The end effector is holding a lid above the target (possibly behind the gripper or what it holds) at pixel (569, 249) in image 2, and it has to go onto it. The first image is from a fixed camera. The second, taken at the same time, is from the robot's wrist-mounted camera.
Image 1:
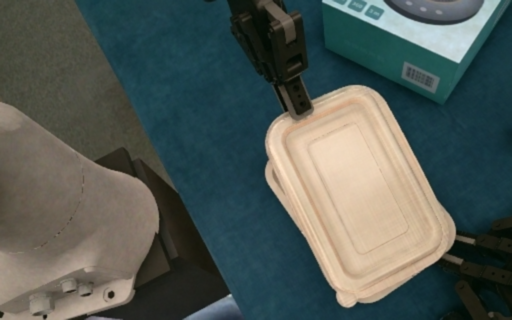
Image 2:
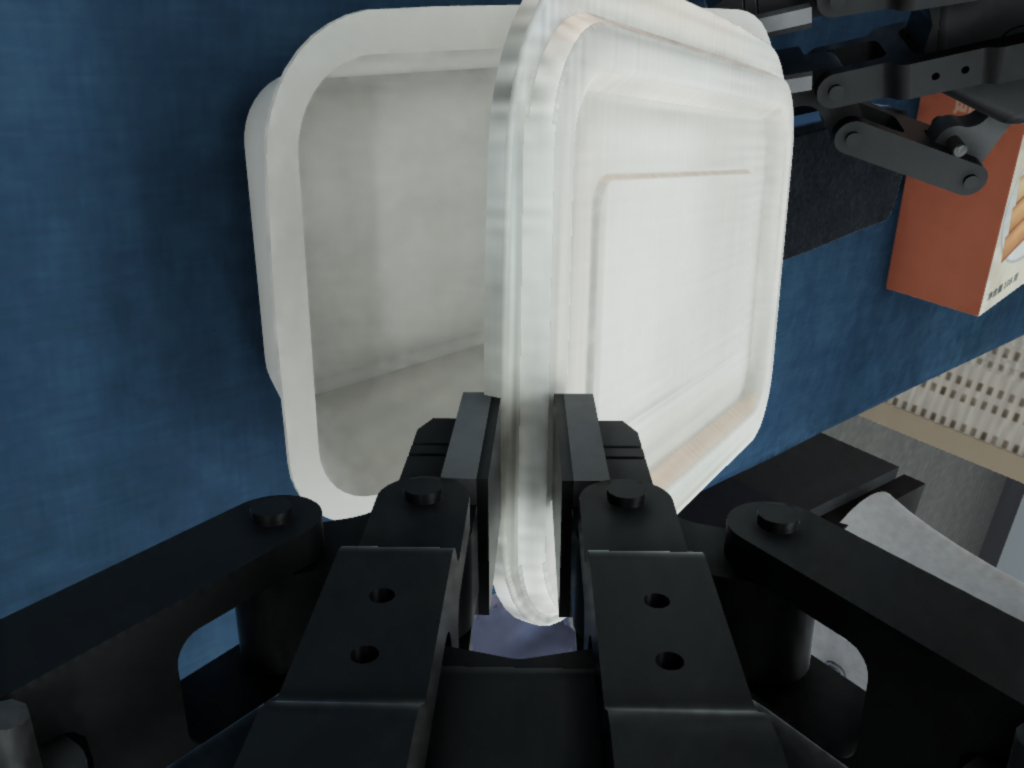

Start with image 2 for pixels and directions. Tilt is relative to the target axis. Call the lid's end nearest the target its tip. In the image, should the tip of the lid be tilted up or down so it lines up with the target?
up
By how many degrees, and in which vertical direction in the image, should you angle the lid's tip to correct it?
14° up
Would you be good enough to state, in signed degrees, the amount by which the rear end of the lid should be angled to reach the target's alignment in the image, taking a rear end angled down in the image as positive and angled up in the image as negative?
+14°
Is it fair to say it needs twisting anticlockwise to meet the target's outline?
Yes
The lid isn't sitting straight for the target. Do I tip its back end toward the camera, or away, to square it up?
Toward
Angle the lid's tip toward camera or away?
away
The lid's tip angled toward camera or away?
toward
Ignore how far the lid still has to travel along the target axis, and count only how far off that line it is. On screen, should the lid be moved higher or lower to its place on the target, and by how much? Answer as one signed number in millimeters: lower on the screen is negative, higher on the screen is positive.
-1.2 mm
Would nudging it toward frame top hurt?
Yes
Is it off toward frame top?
Yes
